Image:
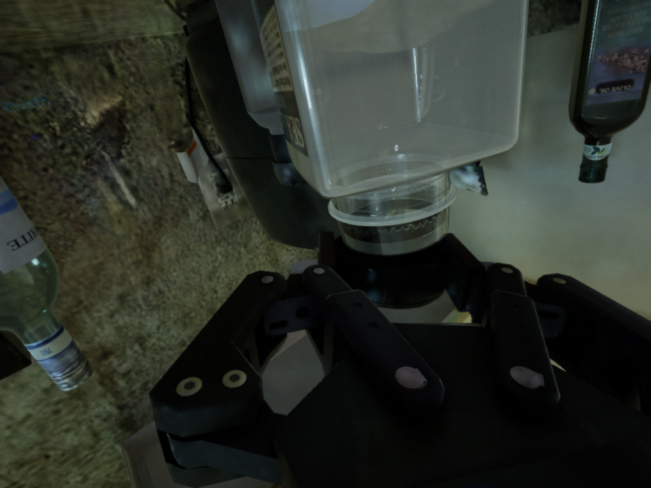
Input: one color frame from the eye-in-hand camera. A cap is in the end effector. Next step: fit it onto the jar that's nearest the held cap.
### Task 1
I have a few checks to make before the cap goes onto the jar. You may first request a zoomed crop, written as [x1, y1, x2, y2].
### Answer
[280, 160, 480, 360]
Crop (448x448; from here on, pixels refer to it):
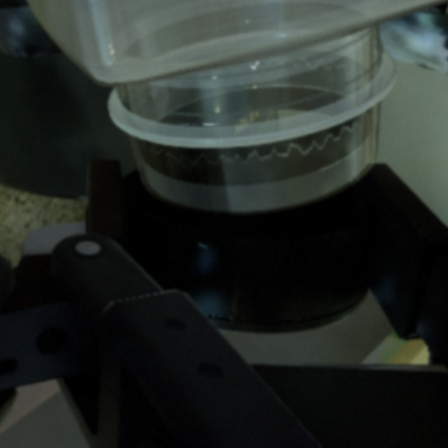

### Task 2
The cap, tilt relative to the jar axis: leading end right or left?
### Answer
right

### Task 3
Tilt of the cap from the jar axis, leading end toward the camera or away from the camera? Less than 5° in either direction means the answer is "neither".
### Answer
away

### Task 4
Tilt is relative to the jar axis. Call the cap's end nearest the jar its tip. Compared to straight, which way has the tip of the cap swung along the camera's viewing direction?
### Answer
Away from the camera
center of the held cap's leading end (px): [245, 191]
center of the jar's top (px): [254, 154]
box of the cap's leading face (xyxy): [117, 155, 380, 241]
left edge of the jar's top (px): [138, 168]
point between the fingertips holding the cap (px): [234, 193]
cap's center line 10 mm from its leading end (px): [241, 235]
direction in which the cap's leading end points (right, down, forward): [0.02, -0.95, -0.32]
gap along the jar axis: 8.1 mm
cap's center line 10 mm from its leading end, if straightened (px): [250, 231]
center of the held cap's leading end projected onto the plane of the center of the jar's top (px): [240, 158]
